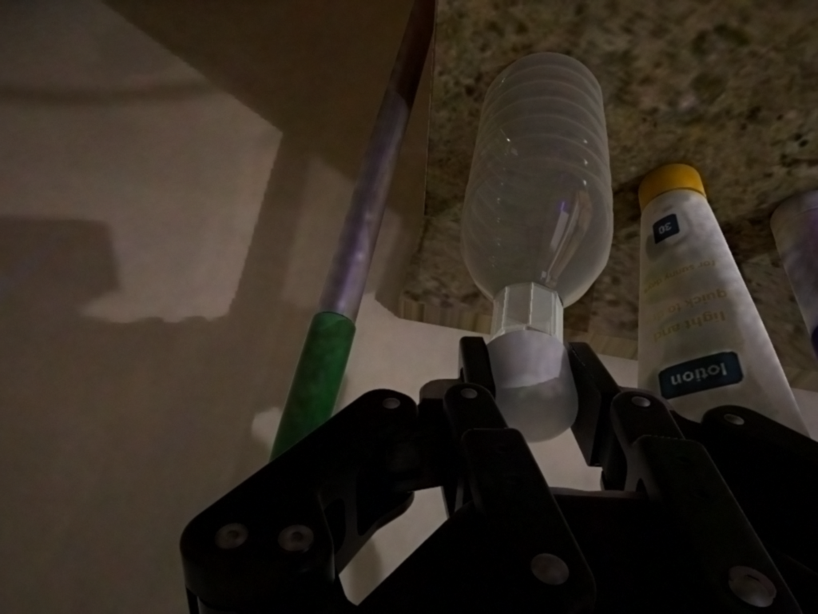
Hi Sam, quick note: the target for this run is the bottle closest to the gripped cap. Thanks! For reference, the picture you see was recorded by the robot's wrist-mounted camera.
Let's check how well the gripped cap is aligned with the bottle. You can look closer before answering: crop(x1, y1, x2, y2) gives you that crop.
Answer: crop(450, 260, 640, 450)
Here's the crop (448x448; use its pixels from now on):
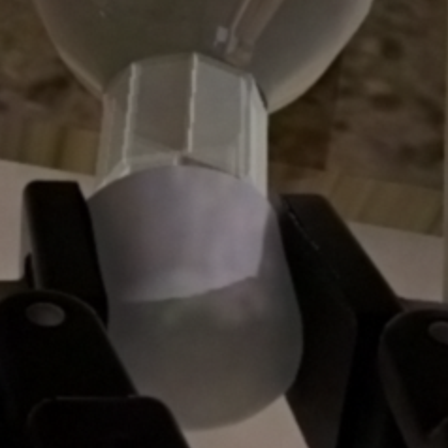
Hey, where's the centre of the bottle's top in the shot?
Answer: (178, 204)
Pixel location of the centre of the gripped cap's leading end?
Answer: (171, 244)
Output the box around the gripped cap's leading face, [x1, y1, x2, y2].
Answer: [64, 163, 279, 316]
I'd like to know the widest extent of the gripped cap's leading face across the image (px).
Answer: 216 px
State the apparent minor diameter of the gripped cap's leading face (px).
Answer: 152 px
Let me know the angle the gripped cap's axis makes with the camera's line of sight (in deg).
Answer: 45°
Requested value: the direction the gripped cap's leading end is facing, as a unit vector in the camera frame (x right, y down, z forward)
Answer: [0.05, -0.62, 0.79]
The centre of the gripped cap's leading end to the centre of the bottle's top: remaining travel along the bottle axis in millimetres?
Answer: 6.5 mm
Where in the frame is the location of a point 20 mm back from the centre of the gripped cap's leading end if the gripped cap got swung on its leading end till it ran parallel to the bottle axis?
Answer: (161, 373)
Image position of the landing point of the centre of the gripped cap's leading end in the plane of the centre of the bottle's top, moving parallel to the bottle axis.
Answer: (174, 205)
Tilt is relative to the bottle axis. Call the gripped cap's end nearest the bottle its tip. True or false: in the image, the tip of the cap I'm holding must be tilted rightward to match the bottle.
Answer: True
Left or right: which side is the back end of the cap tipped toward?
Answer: Right
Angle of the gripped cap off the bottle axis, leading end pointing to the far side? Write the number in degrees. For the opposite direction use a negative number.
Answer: 10
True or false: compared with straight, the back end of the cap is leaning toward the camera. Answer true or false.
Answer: true
